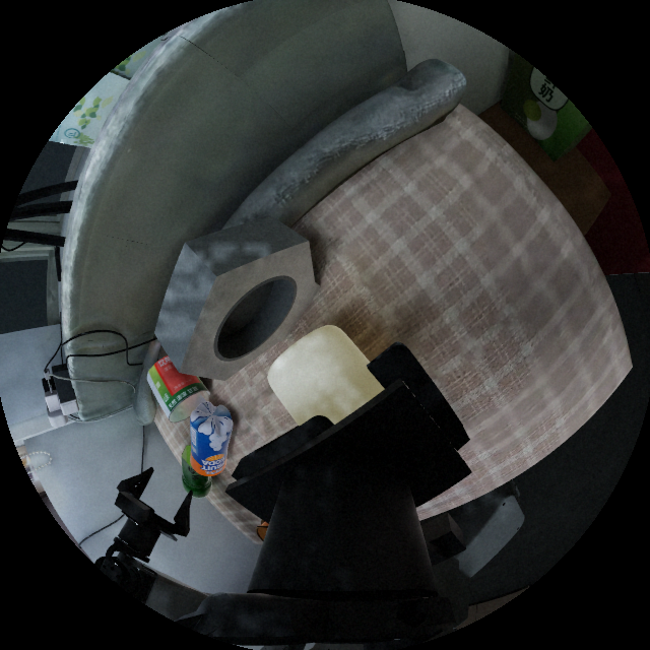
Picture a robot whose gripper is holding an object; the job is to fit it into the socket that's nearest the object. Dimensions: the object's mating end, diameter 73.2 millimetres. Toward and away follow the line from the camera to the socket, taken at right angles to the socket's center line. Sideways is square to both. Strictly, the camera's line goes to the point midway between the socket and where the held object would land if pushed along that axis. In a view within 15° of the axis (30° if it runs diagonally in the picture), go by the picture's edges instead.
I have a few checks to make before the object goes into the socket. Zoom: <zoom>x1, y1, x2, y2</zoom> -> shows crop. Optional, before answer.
<zoom>180, 240, 390, 450</zoom>
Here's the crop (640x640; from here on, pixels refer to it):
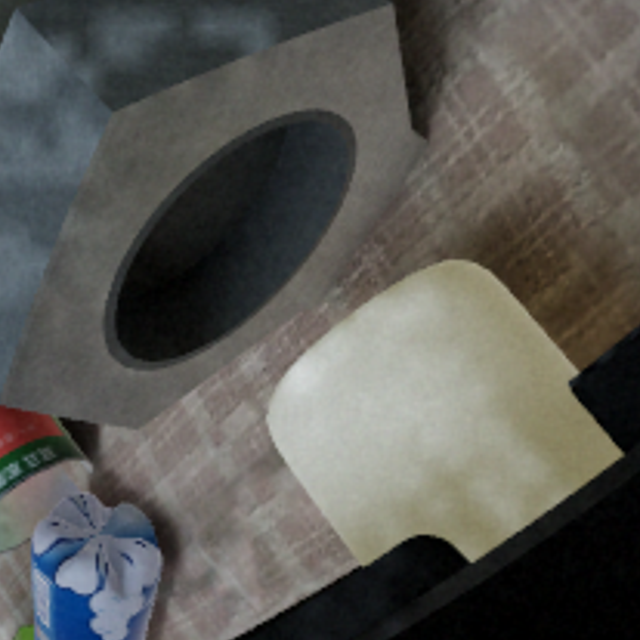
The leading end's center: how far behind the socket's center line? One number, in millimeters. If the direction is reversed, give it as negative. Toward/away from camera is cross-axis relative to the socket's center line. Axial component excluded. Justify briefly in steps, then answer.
Leading end at (368, 338), socket at (240, 249)
Gap along the axis ≈ 37.0 mm
Pushed straight in, it lands at (274, 250)
Its miss has a component of 25.3 px away from the viewer
Scale that way ≈ 1.52 px/mm
Offset = 25.3 / 1.52 = 16.6 mm
Answer: 16.6
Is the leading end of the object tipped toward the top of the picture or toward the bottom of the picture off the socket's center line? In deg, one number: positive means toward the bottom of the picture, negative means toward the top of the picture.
-10
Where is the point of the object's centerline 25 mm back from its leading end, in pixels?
(425, 412)
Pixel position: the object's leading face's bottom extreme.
(272, 412)
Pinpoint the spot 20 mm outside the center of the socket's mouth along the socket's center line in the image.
(292, 300)
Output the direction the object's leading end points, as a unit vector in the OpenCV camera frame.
[-0.62, -0.75, 0.25]
